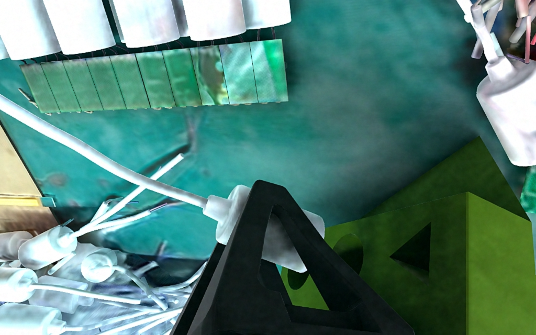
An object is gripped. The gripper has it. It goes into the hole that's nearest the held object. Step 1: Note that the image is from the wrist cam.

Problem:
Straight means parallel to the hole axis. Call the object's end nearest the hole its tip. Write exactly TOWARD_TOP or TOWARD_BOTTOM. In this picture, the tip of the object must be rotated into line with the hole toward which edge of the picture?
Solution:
TOWARD_TOP

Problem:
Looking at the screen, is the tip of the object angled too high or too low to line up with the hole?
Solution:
Too low

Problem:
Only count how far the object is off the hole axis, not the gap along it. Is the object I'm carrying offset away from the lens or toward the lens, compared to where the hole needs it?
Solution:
It's offset toward the lens.

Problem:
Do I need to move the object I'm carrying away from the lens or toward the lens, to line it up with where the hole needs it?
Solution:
I need to move it away from the lens.

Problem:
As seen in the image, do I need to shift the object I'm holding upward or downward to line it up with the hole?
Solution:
downward

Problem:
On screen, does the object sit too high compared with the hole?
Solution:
Yes

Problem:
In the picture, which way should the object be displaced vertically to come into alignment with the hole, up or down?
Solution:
Down

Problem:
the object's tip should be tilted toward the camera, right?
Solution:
no

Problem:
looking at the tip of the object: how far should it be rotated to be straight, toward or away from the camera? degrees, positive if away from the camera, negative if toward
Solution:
+4°

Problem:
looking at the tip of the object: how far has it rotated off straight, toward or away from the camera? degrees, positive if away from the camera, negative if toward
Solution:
-4°
